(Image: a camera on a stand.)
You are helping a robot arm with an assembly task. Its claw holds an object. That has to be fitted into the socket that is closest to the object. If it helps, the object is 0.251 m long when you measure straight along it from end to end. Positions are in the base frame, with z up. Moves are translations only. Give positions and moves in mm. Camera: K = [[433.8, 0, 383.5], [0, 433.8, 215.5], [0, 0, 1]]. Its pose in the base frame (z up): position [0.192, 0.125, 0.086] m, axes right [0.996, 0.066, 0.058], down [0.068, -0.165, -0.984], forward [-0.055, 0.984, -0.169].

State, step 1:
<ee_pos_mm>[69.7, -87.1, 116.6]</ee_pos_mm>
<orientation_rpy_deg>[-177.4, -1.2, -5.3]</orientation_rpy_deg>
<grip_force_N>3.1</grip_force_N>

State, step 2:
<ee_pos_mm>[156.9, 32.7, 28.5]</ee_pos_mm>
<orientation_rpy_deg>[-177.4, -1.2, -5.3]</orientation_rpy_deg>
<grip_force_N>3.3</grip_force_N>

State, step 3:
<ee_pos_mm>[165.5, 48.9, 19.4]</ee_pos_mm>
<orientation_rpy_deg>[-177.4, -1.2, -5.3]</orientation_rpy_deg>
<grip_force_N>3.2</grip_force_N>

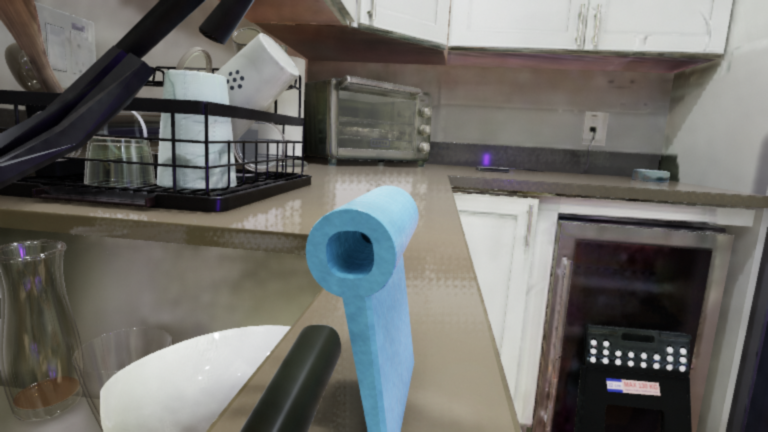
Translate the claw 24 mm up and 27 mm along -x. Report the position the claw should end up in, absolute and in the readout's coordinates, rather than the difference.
[138.5, 48.9, 43.4]
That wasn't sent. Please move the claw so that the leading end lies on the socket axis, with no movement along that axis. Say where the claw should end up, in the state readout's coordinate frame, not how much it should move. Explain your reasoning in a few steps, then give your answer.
Now at [165.5, 48.9, 19.4]
Move by [-1.7, 0.2, 9.6]
x: 165.5 - 1.7 = 163.8
y: 48.9 + 0.2 = 49.1
z: 19.4 + 9.6 = 29.0
Answer: [163.8, 49.1, 29.0]
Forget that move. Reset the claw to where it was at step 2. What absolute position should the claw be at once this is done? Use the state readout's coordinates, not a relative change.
[156.9, 32.7, 28.5]
